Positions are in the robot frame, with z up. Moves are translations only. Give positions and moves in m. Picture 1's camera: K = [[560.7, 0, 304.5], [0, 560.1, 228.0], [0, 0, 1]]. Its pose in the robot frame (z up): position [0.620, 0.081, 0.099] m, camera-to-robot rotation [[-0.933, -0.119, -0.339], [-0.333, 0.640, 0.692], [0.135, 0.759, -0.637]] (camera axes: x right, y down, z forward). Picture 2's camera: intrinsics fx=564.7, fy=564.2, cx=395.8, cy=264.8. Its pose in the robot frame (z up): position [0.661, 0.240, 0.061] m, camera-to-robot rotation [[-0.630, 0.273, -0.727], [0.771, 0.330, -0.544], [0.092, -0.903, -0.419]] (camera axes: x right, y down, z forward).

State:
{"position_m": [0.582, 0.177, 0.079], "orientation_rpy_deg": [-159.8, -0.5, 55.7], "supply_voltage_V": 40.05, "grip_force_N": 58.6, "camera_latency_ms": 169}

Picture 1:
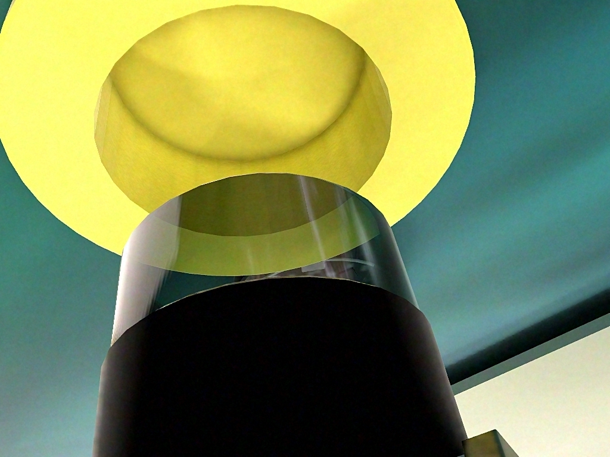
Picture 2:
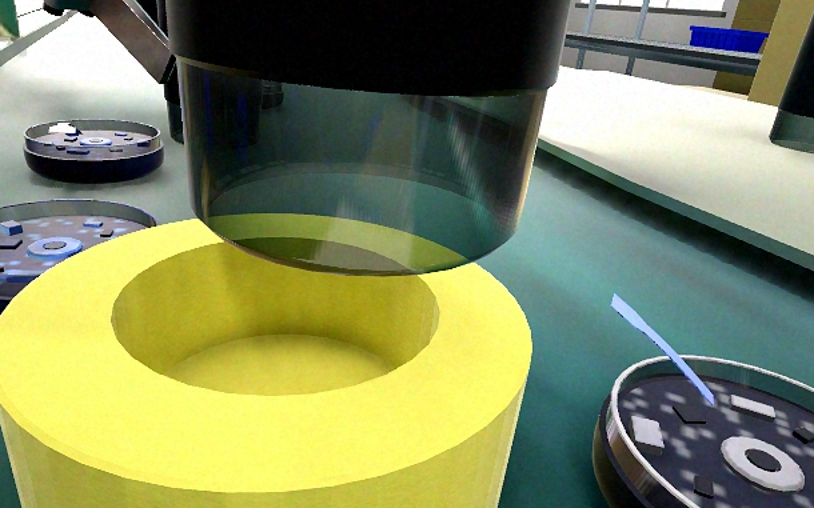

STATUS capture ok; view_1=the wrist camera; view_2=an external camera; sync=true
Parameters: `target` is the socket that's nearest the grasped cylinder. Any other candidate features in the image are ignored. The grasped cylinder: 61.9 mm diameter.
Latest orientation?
[-159.8, -0.5, 55.7]
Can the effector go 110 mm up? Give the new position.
[0.582, 0.177, 0.189]
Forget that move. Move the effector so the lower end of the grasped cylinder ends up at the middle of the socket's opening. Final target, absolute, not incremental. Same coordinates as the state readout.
[0.587, 0.163, 0.057]
